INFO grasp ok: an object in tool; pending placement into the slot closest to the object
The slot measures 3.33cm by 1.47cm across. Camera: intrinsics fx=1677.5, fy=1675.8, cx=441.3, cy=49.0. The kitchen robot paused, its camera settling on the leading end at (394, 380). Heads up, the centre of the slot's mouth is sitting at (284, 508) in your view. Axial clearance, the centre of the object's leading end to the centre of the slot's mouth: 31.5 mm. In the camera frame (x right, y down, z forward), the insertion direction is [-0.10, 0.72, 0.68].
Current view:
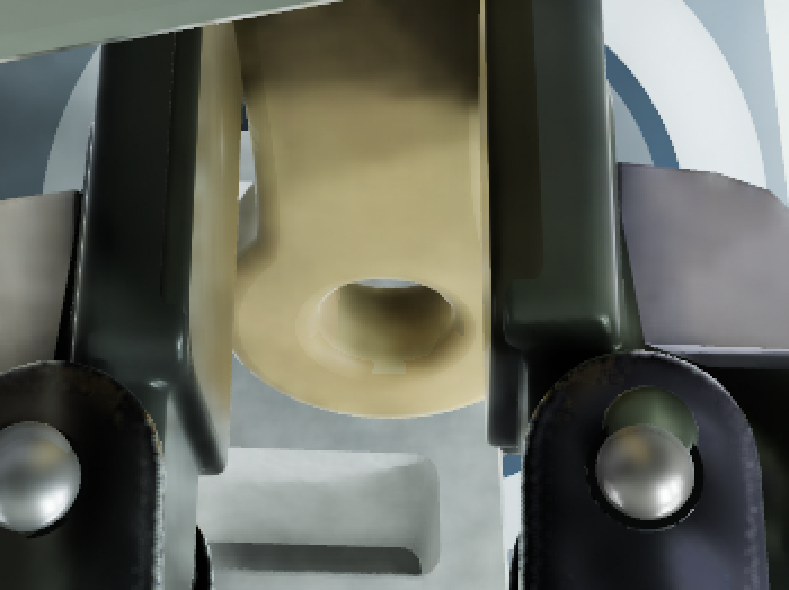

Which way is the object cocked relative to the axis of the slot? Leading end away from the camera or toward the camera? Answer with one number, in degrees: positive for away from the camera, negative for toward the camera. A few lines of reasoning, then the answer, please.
If it were straight, the object would be seen about 36° from end-on
It's seen about 35° from end-on
Its tail end leans 36 - 35 = 1° toward the camera, so its leading end points away from the camera
Answer: 1
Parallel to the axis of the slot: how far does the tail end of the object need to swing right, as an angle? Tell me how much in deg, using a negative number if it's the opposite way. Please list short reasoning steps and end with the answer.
Leading end at (394, 380)
30 mm back along its center line: (377, 160)
If it were straight, that would be at (426, 160)
The difference has a component of 48.4 px left
At about 12.57 px/mm, that's 48.4 / 12.57 = 3.9 mm
Its tail end leans asin(3.9 / 30) = 7° that way, so its leading end points right
Answer: 7
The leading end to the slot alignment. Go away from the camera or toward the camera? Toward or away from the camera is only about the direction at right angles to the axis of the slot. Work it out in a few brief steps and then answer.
Leading end at (394, 380), slot at (284, 508)
Gap along the axis ≈ 31.5 mm
Pushed straight in, it lands at (369, 557)
Its miss has a component of 39.9 px toward the camera
Scale that way ≈ 8.51 px/mm
Offset = 39.9 / 8.51 = 4.7 mm
Answer: away
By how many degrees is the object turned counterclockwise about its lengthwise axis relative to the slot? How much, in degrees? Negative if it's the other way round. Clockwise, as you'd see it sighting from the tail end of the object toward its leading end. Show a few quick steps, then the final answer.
Across its leading end, its midline runs from (326, 381) to (462, 379)
Matched to the slot, that would run from (326, 383) to (462, 378)
So it's rolled about 2° clockwise
Answer: -2
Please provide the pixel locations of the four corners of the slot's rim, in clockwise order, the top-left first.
(133, 444), (437, 454), (441, 576), (117, 567)
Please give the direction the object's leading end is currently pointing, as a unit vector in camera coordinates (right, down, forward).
[0.03, 0.72, 0.69]
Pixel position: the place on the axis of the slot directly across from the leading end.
(296, 329)
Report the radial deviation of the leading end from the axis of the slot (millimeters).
10.6
